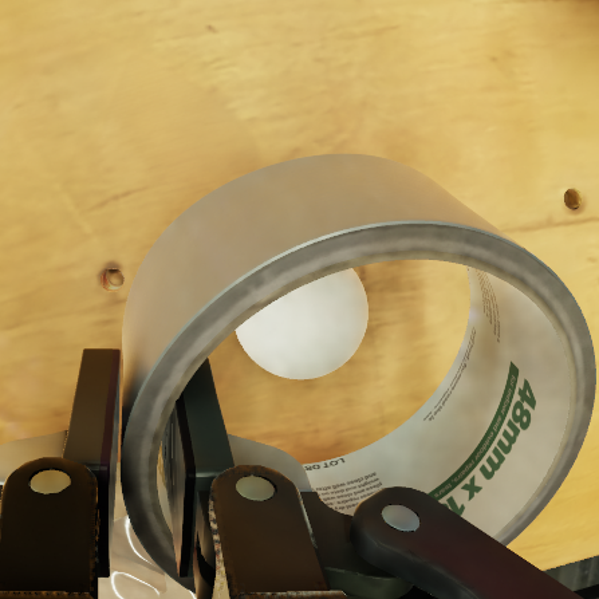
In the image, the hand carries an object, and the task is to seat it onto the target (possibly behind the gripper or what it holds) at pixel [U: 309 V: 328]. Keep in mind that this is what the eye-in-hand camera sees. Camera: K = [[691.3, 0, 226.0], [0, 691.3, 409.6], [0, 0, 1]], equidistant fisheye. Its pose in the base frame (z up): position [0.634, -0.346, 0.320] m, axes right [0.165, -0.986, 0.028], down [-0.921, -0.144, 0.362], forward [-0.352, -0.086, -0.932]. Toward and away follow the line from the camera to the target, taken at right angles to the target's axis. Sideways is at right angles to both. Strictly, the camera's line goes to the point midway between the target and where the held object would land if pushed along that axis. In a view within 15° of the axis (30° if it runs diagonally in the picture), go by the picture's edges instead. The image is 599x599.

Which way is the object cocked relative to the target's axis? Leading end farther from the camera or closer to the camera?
Closer

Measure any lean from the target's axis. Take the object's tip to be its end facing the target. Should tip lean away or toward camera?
away

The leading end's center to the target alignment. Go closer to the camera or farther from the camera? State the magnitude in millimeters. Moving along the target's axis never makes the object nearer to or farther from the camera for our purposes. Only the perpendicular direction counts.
Farther, 2.8 mm

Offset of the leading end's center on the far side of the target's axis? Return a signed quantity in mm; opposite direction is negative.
-2.8

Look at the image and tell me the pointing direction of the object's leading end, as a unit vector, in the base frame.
[0.21, 0.15, -0.97]

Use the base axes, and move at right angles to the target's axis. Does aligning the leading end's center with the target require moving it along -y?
Yes

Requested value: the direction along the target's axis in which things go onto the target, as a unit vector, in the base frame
[0.00, 0.00, -1.00]

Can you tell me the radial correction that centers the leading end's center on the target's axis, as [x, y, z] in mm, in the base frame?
[-2.4, -1.5, 0.0]
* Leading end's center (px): (318, 338)
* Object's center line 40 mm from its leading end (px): (369, 439)
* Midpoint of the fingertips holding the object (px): (139, 401)
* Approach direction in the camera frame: [-0.03, -0.36, 0.93]
